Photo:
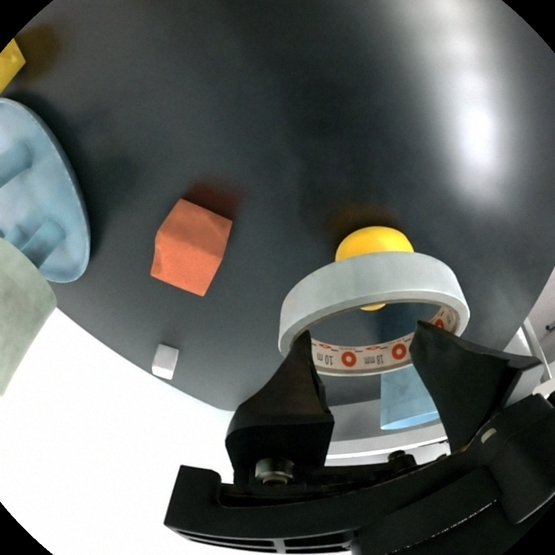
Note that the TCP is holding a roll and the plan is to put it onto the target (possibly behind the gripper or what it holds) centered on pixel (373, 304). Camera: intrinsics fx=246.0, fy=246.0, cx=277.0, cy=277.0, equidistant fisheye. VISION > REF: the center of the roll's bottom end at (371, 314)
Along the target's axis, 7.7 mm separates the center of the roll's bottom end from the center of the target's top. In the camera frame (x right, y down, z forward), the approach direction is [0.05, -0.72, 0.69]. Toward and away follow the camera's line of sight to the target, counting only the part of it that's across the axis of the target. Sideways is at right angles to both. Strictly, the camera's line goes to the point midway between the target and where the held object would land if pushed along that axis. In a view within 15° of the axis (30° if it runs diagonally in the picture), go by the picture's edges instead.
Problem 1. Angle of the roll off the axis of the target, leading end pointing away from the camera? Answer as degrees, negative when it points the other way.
-3

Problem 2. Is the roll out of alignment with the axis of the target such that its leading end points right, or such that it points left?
Right

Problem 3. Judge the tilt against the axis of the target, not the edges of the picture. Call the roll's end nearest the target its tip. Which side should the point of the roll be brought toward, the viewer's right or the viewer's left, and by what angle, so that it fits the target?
The viewer's left, 3°

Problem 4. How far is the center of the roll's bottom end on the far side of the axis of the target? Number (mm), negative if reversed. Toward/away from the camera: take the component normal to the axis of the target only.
-2

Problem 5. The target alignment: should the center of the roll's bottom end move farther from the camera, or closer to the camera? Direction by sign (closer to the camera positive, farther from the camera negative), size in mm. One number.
-2
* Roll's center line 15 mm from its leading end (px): (375, 342)
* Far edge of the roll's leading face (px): (379, 347)
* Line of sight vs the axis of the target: 55 deg
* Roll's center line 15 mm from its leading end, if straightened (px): (376, 341)
